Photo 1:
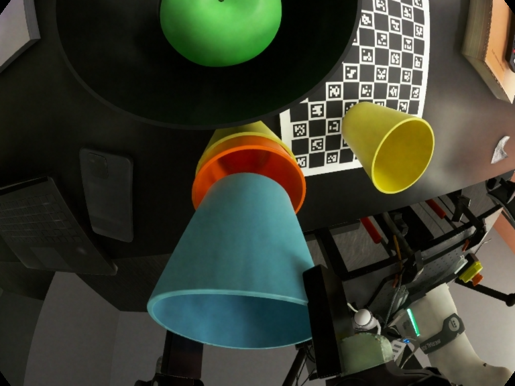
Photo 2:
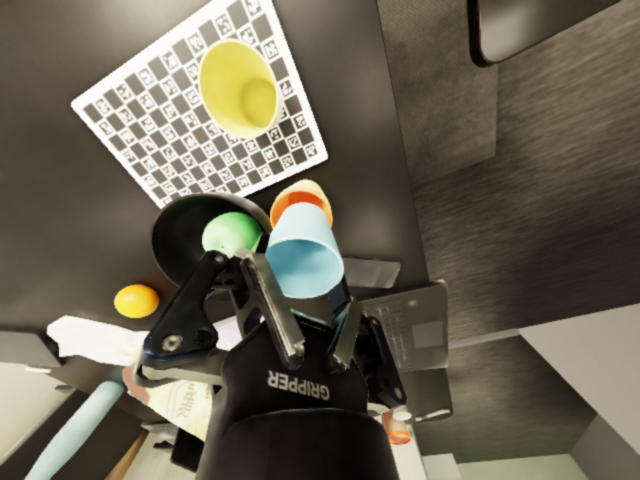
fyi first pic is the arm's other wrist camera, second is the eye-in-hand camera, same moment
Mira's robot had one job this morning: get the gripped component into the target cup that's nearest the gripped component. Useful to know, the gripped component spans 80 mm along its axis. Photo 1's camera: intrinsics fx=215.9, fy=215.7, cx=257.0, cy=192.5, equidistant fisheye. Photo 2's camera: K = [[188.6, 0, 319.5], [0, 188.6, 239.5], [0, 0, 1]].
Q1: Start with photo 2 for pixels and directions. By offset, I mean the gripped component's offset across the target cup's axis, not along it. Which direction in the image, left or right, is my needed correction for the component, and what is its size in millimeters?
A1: Left, 4.5 mm
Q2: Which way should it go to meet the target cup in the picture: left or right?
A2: Left
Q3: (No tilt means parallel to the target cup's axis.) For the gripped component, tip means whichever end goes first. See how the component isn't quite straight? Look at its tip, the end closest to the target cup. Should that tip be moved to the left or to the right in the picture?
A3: Right
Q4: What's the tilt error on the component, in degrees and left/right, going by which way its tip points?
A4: 3° left
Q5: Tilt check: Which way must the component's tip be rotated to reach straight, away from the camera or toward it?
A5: The tip must be rotated 7° away from the camera.
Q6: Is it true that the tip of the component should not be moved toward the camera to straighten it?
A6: Yes
